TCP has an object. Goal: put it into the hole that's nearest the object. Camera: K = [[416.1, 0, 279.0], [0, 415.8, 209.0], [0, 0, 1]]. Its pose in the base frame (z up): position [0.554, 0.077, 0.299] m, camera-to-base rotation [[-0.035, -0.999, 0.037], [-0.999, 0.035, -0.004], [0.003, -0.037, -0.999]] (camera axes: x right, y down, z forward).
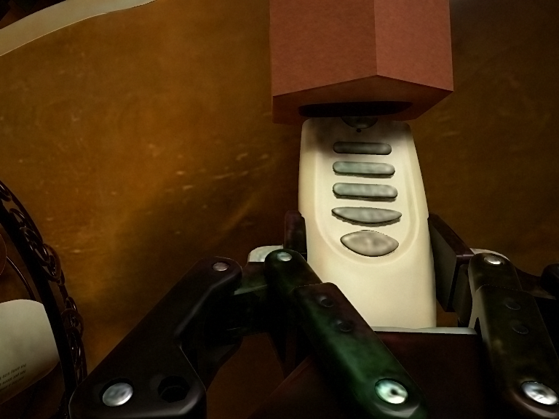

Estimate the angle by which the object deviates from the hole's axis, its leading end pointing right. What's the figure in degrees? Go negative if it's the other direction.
-1

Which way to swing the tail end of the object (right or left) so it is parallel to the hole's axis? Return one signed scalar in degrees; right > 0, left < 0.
-1

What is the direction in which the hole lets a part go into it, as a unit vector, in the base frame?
[1.00, 0.00, 0.00]

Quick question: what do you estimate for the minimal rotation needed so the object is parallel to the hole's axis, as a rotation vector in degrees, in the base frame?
[0, -29, 4]

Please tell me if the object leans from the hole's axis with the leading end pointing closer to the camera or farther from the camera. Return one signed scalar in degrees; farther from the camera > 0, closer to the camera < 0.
29
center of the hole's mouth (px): (353, 109)
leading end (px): (353, 131)
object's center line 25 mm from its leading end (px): (357, 175)
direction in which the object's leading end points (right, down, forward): [0.03, -0.86, 0.51]
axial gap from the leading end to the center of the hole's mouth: 9.8 mm
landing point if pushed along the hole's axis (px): (353, 110)
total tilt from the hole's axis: 29°
